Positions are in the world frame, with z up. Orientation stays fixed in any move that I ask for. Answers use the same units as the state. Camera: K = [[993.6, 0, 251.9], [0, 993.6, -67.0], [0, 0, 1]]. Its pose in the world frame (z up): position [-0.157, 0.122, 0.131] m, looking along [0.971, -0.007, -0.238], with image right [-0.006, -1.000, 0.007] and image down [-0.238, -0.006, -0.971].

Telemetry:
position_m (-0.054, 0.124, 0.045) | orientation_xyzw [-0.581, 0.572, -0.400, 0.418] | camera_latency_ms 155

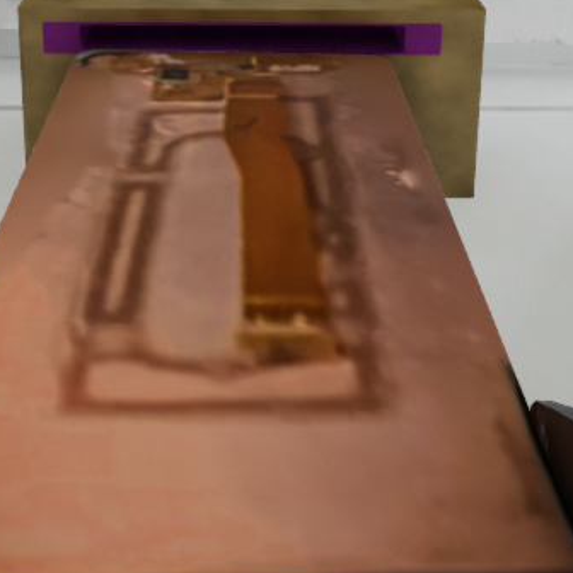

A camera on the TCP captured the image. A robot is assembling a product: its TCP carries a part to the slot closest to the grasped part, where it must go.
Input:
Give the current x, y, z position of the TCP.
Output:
(-0.054, 0.124, 0.045)
